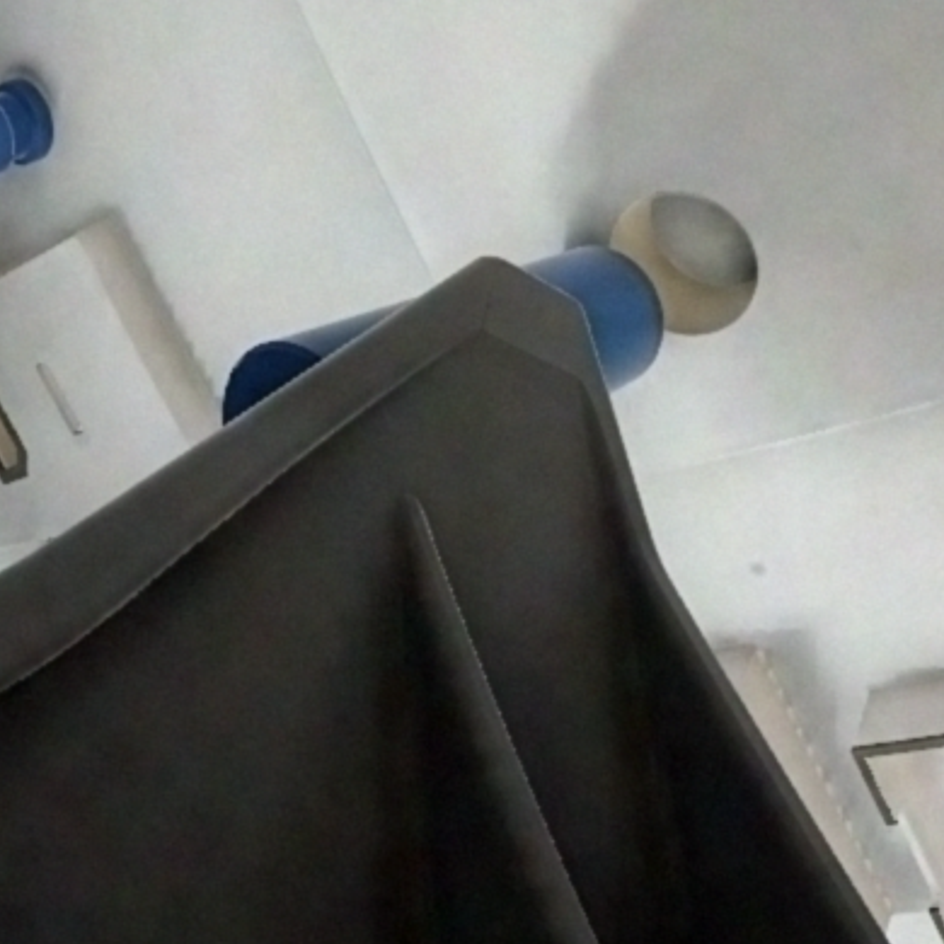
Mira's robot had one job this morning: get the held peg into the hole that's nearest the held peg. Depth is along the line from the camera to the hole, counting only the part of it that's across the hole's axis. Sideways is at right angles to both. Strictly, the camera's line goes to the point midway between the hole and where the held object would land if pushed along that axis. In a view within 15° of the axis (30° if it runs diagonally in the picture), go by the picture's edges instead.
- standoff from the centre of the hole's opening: 3.6 mm
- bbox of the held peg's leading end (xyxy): [537, 245, 665, 386]
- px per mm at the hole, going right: 9.2
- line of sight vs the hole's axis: 29°
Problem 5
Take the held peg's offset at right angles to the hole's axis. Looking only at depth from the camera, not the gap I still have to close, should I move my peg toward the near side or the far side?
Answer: Toward the near side.
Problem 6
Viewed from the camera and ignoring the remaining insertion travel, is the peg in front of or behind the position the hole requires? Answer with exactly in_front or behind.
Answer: behind
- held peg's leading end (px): (600, 316)
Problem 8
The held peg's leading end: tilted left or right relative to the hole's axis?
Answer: right
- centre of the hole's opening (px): (682, 265)
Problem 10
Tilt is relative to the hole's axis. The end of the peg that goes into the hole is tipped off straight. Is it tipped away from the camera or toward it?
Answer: away
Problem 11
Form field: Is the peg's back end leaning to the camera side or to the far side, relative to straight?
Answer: The back end leans 6° to the camera side.
